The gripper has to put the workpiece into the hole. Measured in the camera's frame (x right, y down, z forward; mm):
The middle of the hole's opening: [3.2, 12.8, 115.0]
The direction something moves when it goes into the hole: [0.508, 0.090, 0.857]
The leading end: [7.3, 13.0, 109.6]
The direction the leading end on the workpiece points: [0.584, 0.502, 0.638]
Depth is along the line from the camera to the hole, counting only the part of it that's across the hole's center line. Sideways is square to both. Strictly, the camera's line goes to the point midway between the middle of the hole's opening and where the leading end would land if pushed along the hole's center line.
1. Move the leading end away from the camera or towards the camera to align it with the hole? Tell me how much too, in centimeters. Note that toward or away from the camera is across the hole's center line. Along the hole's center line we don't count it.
0.6 cm away
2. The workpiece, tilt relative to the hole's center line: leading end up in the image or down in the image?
down
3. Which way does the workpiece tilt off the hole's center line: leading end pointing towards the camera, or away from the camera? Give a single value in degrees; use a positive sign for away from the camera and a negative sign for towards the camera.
-9
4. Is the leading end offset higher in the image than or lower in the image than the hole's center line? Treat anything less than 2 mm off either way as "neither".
neither
